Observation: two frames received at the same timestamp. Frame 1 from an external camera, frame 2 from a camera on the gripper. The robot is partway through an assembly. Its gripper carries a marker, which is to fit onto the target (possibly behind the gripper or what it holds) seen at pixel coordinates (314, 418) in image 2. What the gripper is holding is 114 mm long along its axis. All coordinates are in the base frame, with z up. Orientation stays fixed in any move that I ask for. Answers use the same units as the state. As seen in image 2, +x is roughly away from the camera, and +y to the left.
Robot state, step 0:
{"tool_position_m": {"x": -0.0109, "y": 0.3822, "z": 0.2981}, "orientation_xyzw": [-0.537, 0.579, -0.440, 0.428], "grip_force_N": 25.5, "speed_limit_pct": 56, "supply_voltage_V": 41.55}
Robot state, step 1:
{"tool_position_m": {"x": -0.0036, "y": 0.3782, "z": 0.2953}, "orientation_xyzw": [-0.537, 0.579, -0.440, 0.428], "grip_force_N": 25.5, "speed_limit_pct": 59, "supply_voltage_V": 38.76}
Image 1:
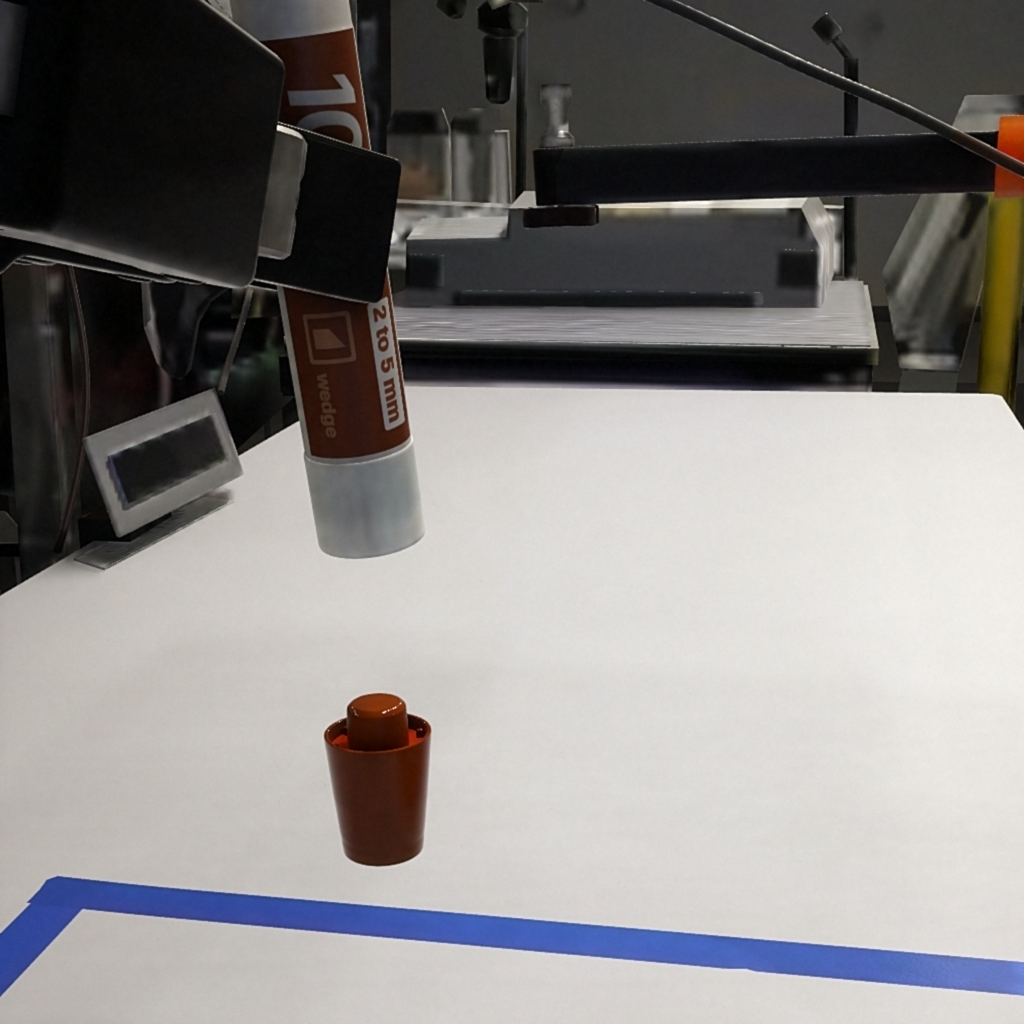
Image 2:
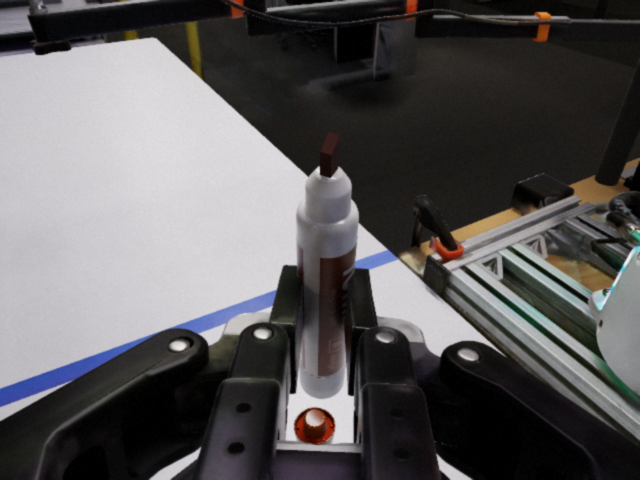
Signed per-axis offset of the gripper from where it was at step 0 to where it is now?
{"x": 0.0073, "y": -0.0040, "z": -0.0028}
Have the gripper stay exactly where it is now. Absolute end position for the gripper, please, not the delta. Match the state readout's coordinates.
{"x": -0.0036, "y": 0.3782, "z": 0.2953}
